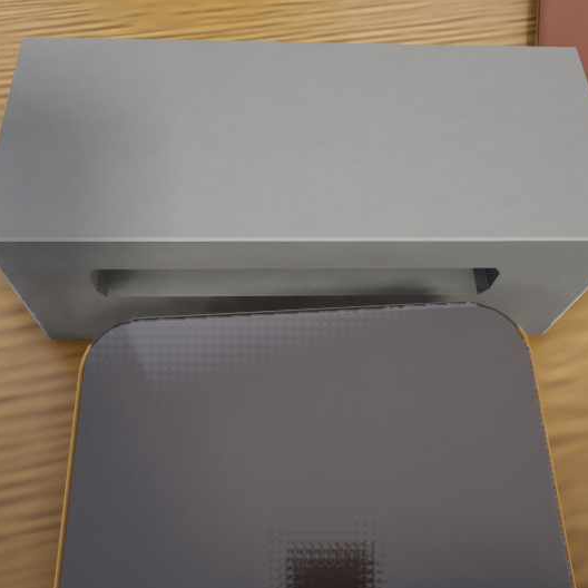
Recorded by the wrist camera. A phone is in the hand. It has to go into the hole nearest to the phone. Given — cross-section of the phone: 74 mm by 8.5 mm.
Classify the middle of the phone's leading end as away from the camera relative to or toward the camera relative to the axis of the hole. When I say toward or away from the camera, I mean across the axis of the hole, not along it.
Toward
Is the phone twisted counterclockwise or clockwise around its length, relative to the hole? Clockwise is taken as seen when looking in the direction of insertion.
Counterclockwise
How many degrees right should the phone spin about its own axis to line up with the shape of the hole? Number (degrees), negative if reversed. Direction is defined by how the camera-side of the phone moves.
+7.0
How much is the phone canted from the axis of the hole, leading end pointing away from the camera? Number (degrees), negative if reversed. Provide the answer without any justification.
-4.0
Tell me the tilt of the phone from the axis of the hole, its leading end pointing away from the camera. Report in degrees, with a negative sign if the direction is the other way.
-4.0
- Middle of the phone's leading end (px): x=300, y=314
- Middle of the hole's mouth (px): x=297, y=282
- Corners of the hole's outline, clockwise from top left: x=85, y=269, x=503, y=267, x=485, y=294, x=99, y=297
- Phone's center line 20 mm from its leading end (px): x=304, y=432
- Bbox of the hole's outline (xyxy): [85, 267, 503, 297]
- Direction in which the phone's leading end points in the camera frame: [-0.03, -0.90, 0.42]
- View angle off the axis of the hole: 63.1 degrees
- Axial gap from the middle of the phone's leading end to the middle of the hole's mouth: 10.5 mm
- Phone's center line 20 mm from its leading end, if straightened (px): x=305, y=430
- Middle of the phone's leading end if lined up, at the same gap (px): x=299, y=333
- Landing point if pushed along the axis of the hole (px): x=298, y=261
